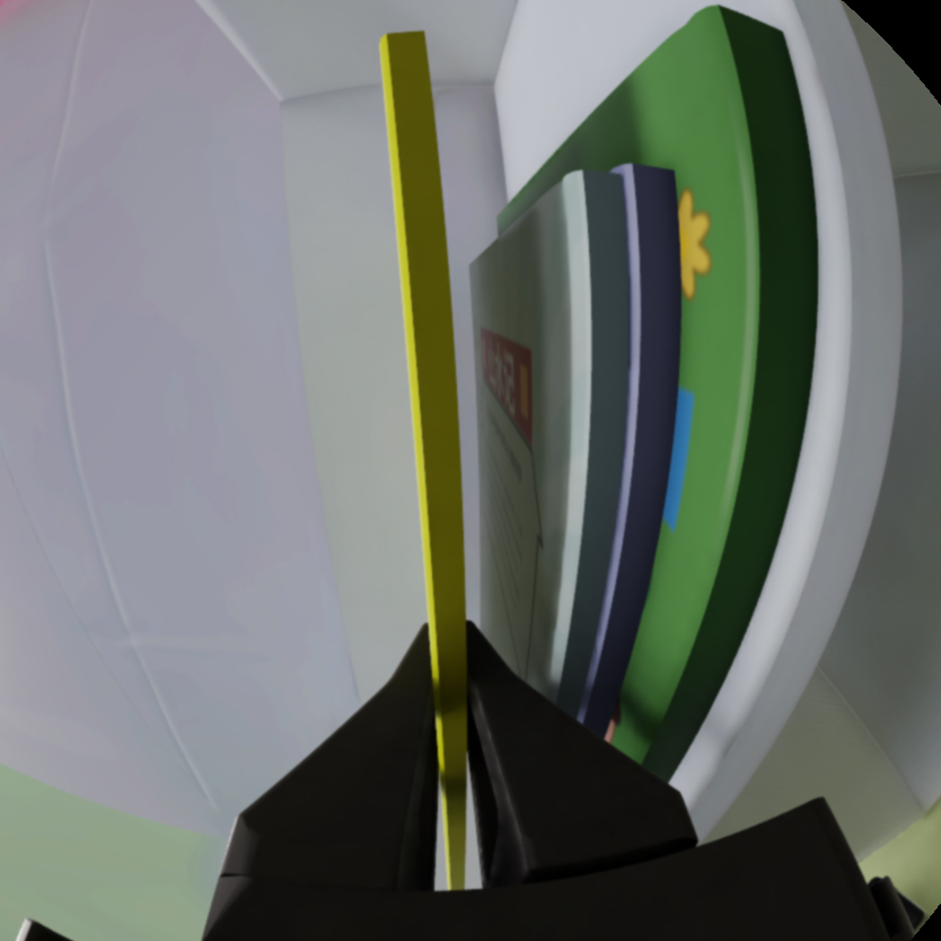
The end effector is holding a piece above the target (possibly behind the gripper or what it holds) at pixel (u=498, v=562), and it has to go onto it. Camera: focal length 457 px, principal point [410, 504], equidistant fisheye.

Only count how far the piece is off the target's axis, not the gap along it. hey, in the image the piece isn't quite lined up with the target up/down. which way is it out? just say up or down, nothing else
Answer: up

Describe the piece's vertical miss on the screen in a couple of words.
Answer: Too far up

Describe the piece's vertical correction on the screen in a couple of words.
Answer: Move it down
